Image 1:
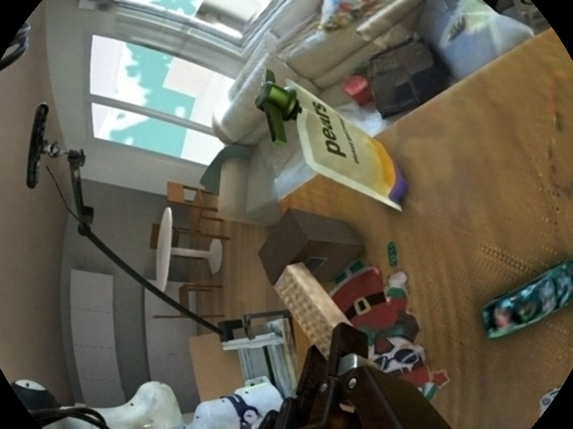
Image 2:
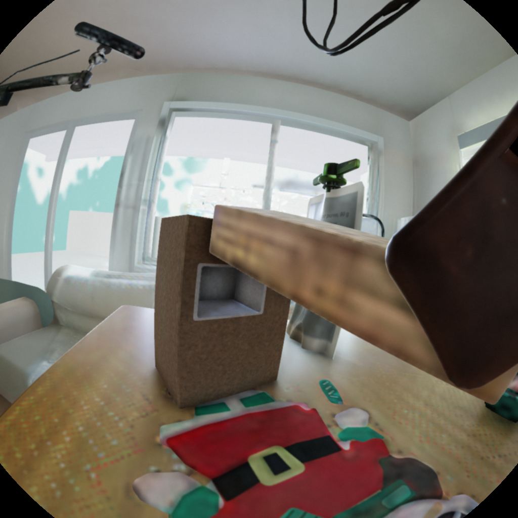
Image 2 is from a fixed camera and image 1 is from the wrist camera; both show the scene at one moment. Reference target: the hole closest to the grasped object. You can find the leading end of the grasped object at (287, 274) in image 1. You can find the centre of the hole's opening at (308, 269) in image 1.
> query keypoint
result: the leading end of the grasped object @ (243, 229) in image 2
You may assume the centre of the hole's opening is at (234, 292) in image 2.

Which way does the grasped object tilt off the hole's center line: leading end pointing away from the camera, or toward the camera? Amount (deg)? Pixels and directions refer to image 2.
Toward, 4.4 degrees
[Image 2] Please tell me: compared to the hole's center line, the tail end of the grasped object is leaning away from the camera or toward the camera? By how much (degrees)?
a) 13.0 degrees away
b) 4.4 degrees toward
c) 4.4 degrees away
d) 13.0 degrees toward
c
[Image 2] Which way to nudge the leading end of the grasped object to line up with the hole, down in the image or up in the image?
Down
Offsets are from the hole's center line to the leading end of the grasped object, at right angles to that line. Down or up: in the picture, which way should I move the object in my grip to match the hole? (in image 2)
down
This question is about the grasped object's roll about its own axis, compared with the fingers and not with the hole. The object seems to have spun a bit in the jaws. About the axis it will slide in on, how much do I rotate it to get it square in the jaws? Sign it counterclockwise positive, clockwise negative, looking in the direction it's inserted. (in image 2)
-5.3°
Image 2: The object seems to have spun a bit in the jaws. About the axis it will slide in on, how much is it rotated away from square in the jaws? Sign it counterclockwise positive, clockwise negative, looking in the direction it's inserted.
5.3°
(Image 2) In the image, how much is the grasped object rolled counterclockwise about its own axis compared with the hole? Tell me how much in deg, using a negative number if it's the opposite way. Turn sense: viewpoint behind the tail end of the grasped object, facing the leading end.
6.4
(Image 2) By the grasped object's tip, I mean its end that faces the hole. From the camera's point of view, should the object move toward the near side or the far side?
Toward the far side.
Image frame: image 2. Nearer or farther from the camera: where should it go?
farther
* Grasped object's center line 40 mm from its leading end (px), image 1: (321, 320)
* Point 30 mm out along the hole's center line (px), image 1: (326, 302)
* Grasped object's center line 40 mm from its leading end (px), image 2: (356, 270)
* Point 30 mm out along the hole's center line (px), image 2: (299, 320)
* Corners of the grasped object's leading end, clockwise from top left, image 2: (213, 204), (274, 210), (268, 250), (208, 252)
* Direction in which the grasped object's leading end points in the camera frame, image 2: [-0.63, -0.30, 0.72]
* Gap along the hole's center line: 3.3 mm
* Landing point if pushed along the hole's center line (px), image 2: (238, 229)
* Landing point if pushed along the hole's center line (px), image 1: (285, 270)
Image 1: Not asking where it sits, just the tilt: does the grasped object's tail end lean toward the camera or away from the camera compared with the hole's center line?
Away
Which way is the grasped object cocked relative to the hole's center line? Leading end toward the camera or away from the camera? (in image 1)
Toward
